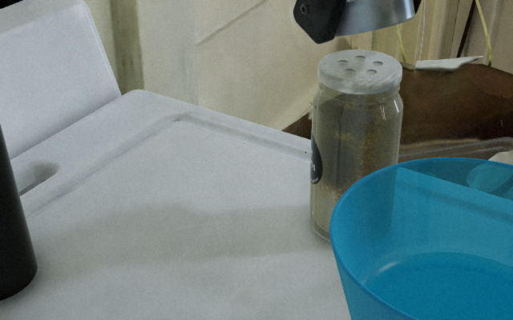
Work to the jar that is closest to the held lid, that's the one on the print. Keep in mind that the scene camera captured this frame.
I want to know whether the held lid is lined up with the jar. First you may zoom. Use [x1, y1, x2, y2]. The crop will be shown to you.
[270, 0, 430, 160]
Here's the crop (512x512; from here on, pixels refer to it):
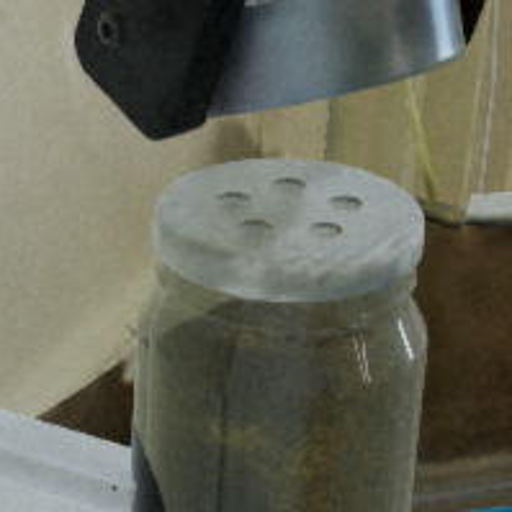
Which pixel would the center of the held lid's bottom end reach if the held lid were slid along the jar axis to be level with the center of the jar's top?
x=297, y=203
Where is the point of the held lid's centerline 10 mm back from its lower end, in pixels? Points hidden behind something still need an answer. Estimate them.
x=293, y=14
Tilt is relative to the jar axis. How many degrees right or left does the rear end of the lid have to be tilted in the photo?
14° right.
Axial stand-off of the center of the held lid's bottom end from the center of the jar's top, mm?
18.0 mm
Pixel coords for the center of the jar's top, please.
x=289, y=208
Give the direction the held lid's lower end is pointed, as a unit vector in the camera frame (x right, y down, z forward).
[0.21, 0.95, 0.25]
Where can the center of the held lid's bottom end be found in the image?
x=305, y=85
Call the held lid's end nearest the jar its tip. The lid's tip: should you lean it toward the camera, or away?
away
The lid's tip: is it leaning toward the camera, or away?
toward
